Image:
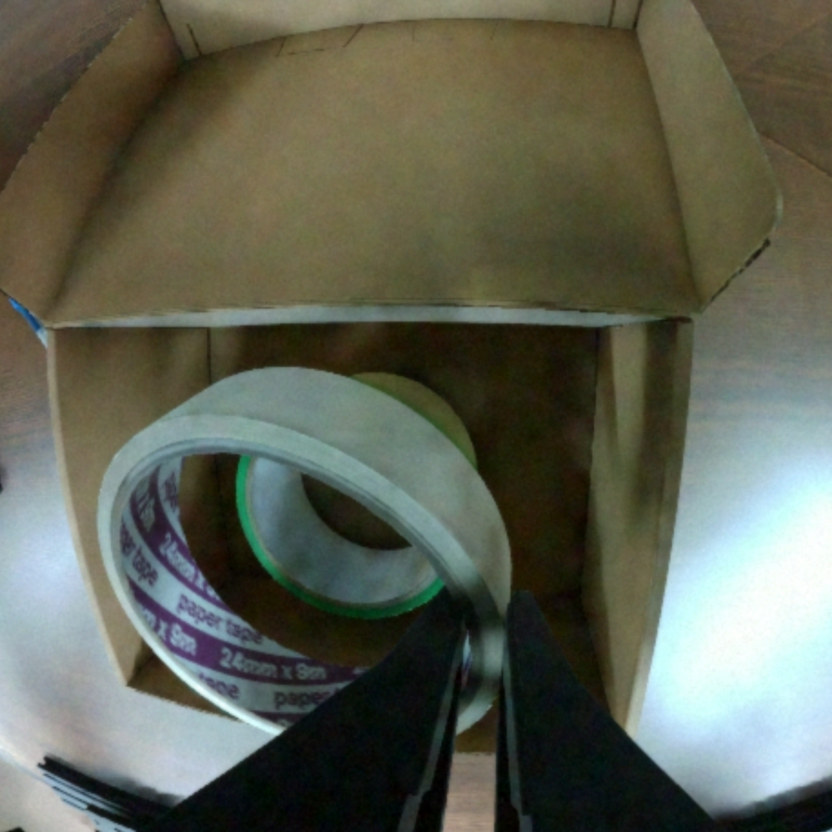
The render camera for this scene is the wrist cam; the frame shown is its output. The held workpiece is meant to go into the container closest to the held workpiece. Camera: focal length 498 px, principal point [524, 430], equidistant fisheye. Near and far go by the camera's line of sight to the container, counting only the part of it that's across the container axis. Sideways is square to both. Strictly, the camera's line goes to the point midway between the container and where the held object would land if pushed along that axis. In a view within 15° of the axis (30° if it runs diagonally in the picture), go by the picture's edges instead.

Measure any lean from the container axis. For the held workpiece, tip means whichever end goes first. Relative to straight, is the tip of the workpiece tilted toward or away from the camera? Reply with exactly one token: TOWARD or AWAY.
TOWARD
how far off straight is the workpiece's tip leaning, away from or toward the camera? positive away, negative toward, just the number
-10.1°
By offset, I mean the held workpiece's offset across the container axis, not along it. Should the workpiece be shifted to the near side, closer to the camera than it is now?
No
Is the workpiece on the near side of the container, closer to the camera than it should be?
Yes
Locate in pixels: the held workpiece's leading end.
[316, 557]
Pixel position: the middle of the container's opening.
[305, 565]
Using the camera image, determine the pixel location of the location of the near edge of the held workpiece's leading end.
[433, 424]
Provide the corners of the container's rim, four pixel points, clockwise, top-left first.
[52, 326], [680, 318], [619, 749], [125, 686]
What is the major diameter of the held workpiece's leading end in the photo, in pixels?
378 px
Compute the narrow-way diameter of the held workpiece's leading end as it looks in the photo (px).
281 px
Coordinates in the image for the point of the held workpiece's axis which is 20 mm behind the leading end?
[284, 616]
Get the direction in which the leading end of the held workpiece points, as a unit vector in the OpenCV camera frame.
[0.00, -0.39, 0.92]
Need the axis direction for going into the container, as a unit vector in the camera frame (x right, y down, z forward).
[-0.04, -0.20, 0.98]
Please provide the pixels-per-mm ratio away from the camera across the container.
3.0
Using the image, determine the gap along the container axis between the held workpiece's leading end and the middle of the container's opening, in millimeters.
13 mm
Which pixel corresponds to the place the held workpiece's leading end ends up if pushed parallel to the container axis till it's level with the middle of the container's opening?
[334, 535]
